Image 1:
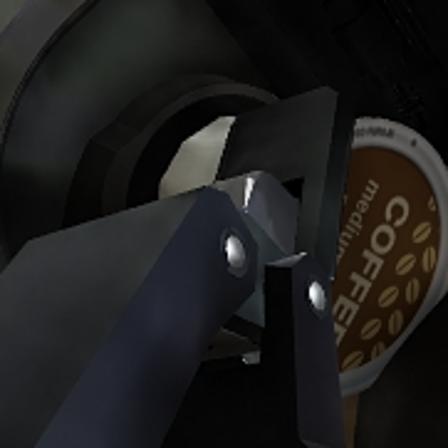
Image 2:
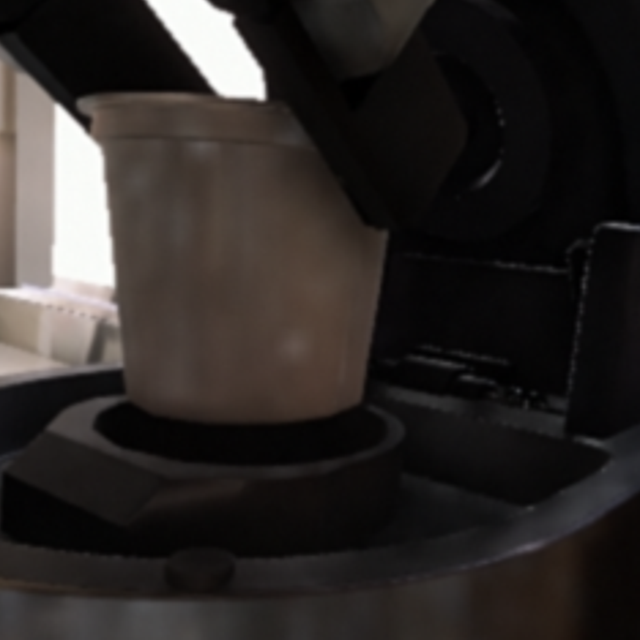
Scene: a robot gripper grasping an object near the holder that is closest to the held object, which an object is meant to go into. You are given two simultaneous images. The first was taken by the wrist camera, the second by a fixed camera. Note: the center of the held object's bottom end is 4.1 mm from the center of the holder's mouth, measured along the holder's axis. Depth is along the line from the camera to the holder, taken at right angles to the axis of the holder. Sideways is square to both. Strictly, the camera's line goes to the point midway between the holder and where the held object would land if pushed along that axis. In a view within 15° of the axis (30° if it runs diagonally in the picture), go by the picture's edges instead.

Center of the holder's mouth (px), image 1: (221, 196)
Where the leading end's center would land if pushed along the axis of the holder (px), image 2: (248, 422)
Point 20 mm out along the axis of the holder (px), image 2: (253, 301)
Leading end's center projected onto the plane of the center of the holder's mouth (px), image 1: (221, 194)
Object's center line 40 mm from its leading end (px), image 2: (257, 149)
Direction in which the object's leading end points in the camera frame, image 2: [-0.06, 0.99, 0.10]
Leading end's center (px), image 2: (249, 397)
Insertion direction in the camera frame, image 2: [-0.07, 0.99, 0.11]
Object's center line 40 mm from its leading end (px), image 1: (339, 254)
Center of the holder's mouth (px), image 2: (248, 423)
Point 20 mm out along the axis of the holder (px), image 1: (270, 222)
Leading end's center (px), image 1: (231, 199)

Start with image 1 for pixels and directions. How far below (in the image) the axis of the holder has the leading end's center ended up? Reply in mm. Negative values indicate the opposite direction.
-0.5

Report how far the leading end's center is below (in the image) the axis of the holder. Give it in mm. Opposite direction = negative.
-0.5
